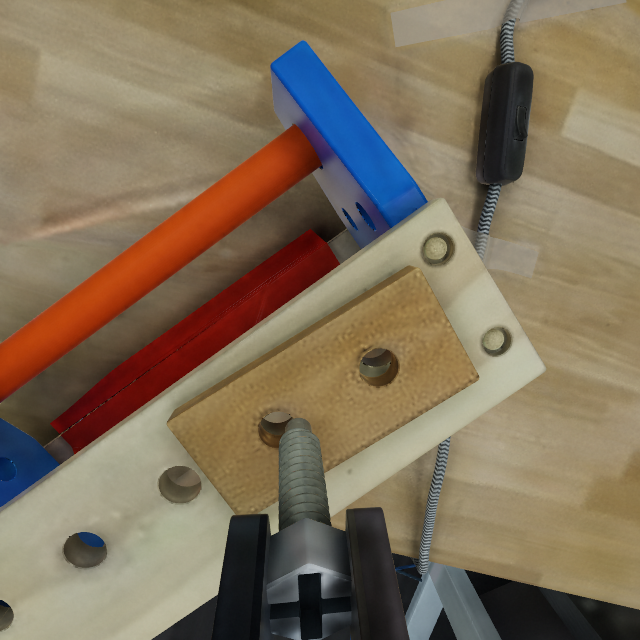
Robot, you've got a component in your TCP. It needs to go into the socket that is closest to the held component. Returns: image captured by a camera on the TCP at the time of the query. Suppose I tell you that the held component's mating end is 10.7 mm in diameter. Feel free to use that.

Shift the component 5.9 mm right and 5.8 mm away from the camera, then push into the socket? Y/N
No. That move goes the wrong way. Swing the component's rear end 9.5 deg towards the camera, pivoting on its leading end. Move the component 5.9 mm left and 5.8 mm away from the camera. Then guide it straight in.
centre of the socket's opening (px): (278, 430)
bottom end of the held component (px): (298, 427)
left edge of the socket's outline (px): (258, 431)
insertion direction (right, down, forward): [-0.09, -0.20, 0.98]
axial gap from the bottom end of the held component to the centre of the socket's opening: 10.7 mm
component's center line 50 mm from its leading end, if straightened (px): (309, 562)
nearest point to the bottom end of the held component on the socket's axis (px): (277, 447)
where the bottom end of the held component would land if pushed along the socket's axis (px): (296, 412)
